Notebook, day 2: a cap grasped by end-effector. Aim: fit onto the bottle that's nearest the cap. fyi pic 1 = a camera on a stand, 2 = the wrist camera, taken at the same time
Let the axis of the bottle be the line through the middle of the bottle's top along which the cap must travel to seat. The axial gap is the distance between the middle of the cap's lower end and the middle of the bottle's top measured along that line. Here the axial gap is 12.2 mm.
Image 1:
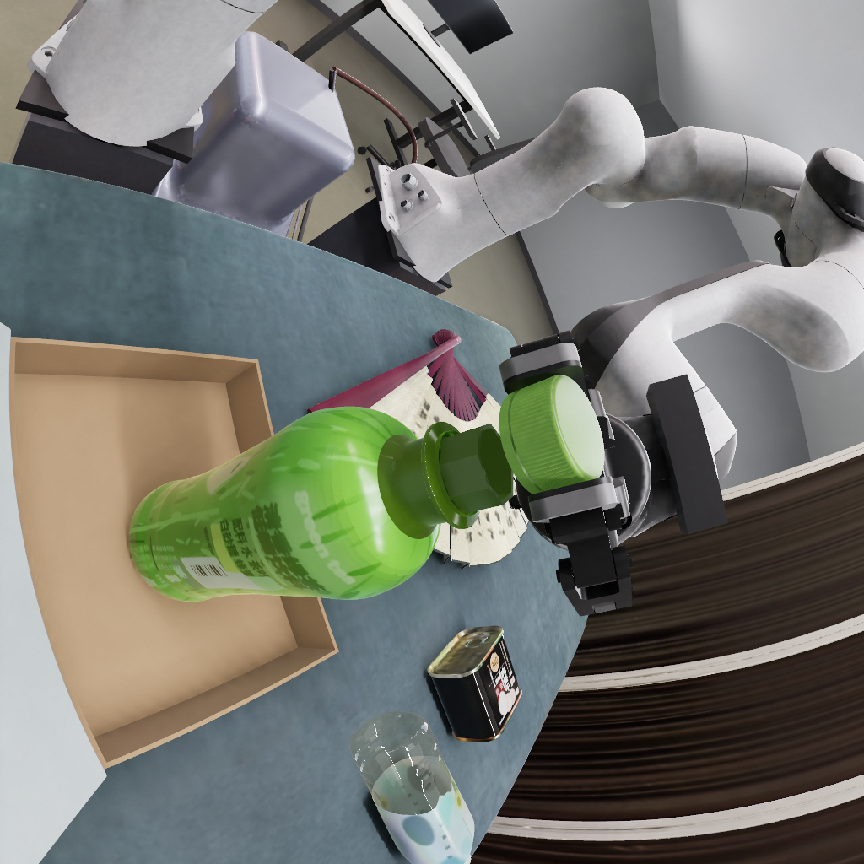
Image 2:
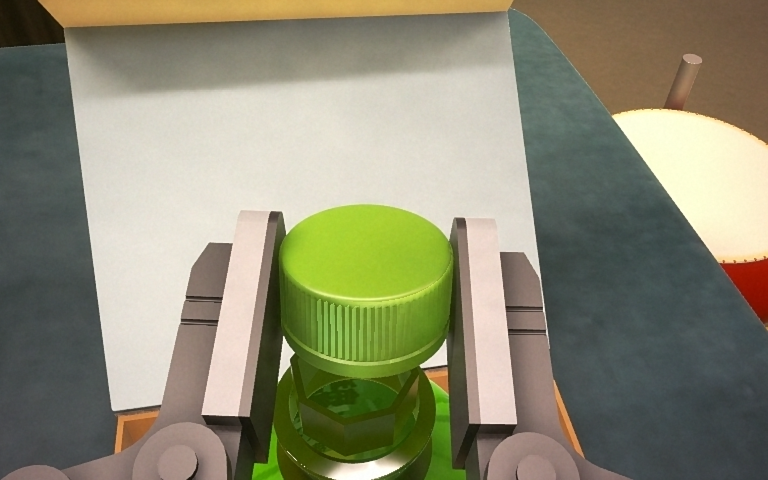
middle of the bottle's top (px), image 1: (497, 462)
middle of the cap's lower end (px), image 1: (531, 443)
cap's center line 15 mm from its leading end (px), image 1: (578, 427)
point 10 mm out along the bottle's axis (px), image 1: (528, 453)
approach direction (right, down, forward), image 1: [-0.83, 0.28, 0.48]
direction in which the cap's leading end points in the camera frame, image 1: [-0.70, 0.30, 0.64]
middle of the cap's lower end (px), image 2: (365, 318)
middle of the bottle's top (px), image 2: (354, 366)
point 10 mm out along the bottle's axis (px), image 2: (353, 335)
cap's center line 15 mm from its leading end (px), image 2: (366, 250)
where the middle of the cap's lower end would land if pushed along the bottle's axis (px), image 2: (365, 356)
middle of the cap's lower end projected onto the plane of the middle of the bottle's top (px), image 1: (492, 455)
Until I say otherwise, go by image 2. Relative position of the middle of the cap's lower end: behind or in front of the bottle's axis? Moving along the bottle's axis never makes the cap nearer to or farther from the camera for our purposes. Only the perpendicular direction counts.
behind
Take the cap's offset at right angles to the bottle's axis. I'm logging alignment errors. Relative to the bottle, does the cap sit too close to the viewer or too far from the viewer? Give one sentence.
It sits too far from the viewer.
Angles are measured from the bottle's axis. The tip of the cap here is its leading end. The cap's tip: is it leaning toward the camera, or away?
toward
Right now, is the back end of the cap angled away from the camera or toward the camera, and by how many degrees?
Away from the camera, 12.3 degrees
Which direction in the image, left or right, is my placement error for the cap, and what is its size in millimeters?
Right, 2.1 mm
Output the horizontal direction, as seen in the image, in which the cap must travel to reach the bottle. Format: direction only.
left
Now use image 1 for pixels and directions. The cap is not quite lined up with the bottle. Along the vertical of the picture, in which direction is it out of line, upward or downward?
Upward
